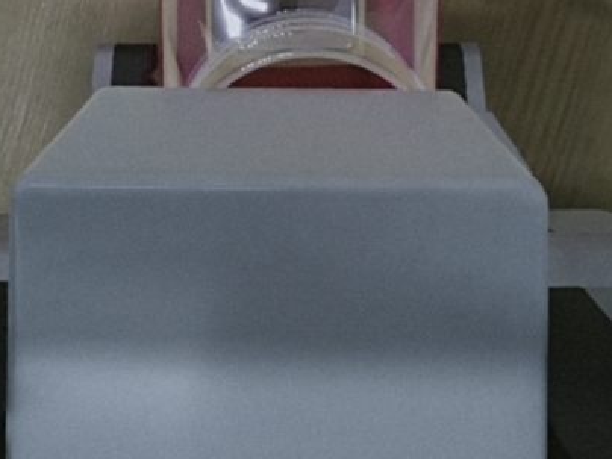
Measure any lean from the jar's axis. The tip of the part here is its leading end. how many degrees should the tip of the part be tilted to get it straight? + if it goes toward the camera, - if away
+6°

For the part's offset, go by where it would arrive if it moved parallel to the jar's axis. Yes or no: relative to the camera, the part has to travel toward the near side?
Yes

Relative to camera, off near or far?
Far

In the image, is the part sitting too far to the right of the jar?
No

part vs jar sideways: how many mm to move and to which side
6.1 mm, right

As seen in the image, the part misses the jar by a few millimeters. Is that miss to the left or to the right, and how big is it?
To the left, 6.1 mm
